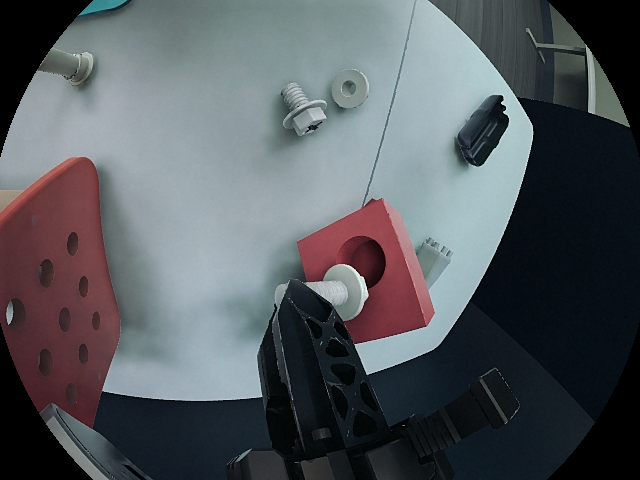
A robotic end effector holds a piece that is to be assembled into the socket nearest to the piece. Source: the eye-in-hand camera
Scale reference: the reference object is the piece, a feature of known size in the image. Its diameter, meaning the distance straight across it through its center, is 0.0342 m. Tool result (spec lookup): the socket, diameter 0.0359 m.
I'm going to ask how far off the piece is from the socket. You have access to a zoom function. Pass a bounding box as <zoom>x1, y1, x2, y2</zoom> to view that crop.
<zoom>240, 200, 400, 360</zoom>
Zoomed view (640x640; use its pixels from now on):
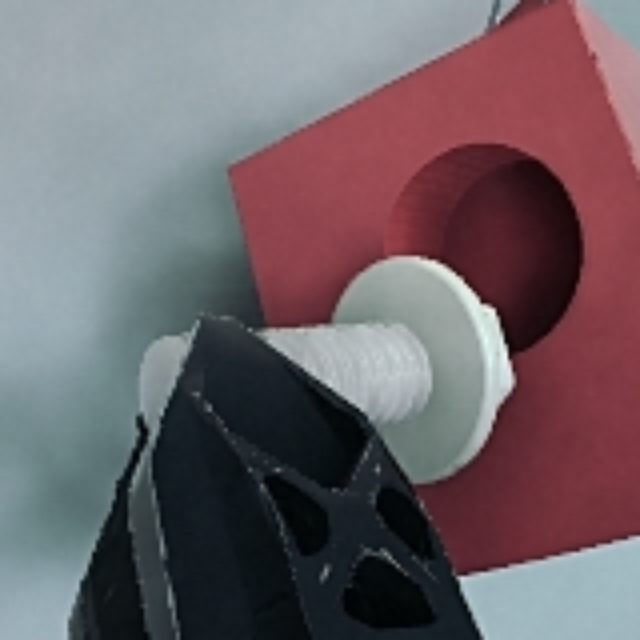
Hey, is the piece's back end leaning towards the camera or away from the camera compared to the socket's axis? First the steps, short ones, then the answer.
If it were straight, the piece would be seen about 26° from end-on
It's seen about 41° from end-on
Its back end leans 41 - 26 = 15° away from the camera, so its leading end points towards the camera
=> Away
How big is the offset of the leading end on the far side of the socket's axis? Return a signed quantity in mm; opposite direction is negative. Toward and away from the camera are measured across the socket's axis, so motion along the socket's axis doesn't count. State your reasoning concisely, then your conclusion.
Leading end at (458, 363), socket at (478, 251)
Gap along the axis ≈ 4.6 mm
Pushed straight in, it lands at (470, 361)
Its miss has a component of 12.1 px away from the camera
Scale that way ≈ 5.58 px/mm
Offset = 12.1 / 5.58 = 2.2 mm
=> 2.2
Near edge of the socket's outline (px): (583, 243)
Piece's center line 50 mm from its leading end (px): (190, 394)
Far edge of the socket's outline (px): (383, 258)
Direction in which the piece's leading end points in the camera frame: [0.75, 0.07, 0.65]
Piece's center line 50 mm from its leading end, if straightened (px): (264, 393)
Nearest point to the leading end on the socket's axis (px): (466, 250)
